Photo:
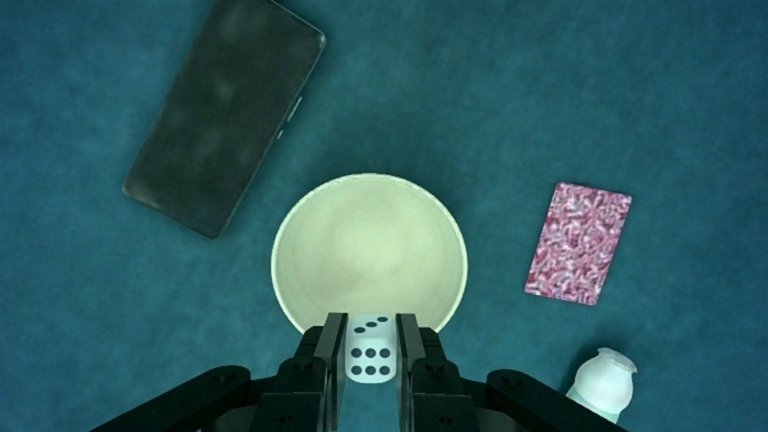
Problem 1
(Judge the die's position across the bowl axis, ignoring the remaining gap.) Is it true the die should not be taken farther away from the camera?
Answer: No

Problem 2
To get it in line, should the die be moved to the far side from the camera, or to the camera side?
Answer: To the far side from the camera, 12.0 mm.

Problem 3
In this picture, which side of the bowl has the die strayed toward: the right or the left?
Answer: It has strayed toward the right.
